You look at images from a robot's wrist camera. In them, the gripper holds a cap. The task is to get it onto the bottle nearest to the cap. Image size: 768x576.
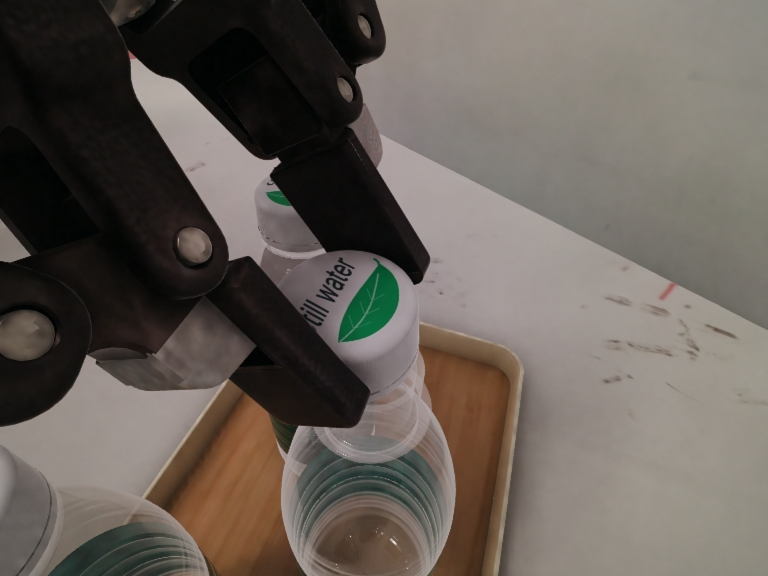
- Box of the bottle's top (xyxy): [318, 325, 425, 412]
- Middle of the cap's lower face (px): (349, 343)
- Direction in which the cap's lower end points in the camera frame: [0.02, 0.67, 0.74]
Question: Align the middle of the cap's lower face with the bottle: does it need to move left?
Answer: No
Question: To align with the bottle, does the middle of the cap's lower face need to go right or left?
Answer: Right
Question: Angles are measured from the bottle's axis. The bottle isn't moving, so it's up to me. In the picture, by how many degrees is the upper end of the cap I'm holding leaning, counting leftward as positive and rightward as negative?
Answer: 3°
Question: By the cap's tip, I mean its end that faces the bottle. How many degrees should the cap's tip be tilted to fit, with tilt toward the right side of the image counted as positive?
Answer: -3°
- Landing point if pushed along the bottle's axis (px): (349, 356)
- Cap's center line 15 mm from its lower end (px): (344, 301)
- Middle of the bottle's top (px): (372, 365)
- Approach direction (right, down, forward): [-0.03, 0.72, 0.69]
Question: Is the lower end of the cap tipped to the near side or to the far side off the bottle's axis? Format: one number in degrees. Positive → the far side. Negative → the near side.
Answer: 4
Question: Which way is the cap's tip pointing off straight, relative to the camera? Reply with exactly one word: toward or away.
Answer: away
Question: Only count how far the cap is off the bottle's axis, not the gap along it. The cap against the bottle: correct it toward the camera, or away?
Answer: toward the camera
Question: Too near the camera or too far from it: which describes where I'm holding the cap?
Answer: Too far from it.
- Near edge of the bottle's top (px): (373, 413)
